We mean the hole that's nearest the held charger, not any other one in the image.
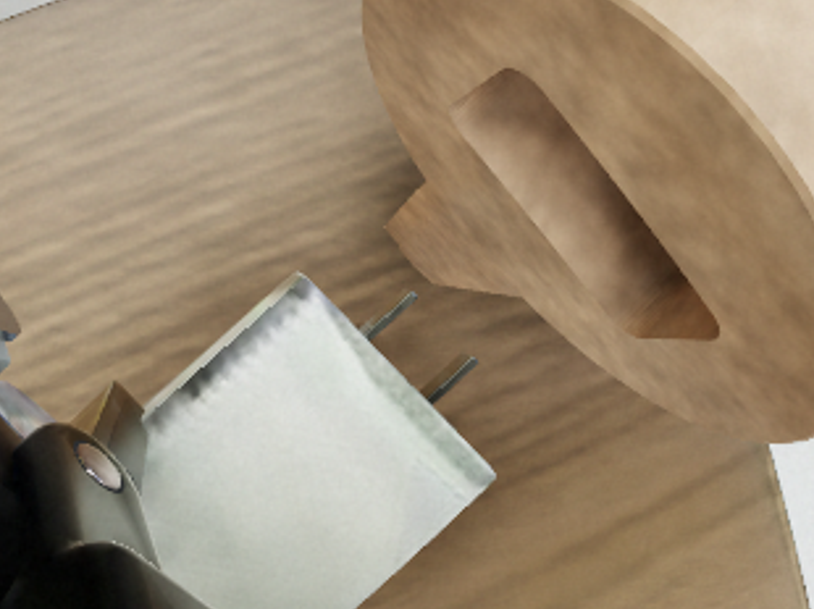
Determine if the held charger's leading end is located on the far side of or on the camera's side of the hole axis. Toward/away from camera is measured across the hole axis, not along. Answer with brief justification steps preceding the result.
Leading end at (442, 324), hole at (580, 216)
Gap along the axis ≈ 14.5 mm
Pushed straight in, it lands at (514, 255)
Its miss has a component of 73.1 px away from the camera
Scale that way ≈ 2.88 px/mm
Offset = 73.1 / 2.88 = 25.4 mm
So: far side

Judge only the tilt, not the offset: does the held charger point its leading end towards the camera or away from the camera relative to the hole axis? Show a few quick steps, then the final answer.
Leading end at (442, 324)
50 mm back along its center line: (173, 568)
If it were straight, that would be at (166, 572)
The difference has a component of 6.5 px away from the camera
At about 1.3 px/mm, that's 6.5 / 1.3 = 5.0 mm
Its rear end leans asin(5.0 / 50) = 6° that way, so its leading end points towards the camera
So: towards

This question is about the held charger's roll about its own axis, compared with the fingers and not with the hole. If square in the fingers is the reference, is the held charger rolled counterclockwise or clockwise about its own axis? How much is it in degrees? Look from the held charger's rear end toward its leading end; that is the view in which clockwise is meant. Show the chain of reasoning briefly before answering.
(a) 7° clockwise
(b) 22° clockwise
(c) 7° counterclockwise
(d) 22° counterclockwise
Across its leading end, its midline runs from (409, 287) to (474, 360)
Square in the fingers, that would run from (410, 288) to (472, 359)
So it's rolled about 7° counterclockwise
So: c

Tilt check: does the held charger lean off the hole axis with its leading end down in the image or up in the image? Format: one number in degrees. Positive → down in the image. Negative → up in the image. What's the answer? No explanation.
0

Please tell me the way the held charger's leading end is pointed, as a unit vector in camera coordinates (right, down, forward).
[0.74, -0.67, 0.07]

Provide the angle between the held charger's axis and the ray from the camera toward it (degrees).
83°

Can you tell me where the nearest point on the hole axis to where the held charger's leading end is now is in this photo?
(492, 301)

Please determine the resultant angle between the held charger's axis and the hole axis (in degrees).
6°
